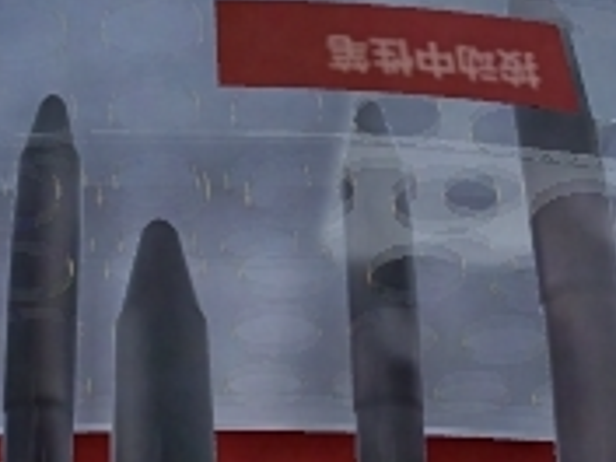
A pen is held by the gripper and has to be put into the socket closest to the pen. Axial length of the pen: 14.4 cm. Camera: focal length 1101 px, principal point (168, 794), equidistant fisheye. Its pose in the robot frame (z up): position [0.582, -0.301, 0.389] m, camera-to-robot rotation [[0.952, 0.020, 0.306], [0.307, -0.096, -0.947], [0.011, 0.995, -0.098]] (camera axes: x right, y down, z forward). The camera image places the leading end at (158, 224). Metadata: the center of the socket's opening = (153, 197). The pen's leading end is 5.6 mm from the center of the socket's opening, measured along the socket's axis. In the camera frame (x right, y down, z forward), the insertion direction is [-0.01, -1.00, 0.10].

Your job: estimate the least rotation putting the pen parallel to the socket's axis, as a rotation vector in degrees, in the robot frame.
[-2, -1, 0]
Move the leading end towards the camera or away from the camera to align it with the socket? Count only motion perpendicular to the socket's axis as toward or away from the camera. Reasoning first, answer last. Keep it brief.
Leading end at (158, 224), socket at (153, 197)
Gap along the axis ≈ 5.6 mm
Pushed straight in, it lands at (158, 186)
Its miss has a component of 11.1 px towards the camera
Scale that way ≈ 4.99 px/mm
Offset = 11.1 / 4.99 = 2.2 mm
Answer: Away
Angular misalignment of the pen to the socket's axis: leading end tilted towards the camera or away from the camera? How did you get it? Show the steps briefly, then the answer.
Leading end at (158, 224)
20 mm back along its center line: (162, 380)
If it were straight, that would be at (160, 376)
The difference has a component of 4.0 px away from the camera
At about 4.25 px/mm, that's 4.0 / 4.25 = 0.9 mm
Its rear end leans asin(0.9 / 20) = 3° that way, so its leading end points towards the camera
Answer: Towards
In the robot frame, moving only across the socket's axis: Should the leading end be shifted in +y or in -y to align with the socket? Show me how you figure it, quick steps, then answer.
Move right ≈ -0.6 mm, along [0.95, 0.30, 0.00]
Move away from the camera ≈ 2.2 mm, along [0.30, -0.95, 0.00]
y: -0.6 × 0.3 + 2.2 × -0.95 = -2.3 mm
Answer: -y
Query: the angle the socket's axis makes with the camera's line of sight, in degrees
53°
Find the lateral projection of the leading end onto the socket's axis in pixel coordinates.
(153, 235)
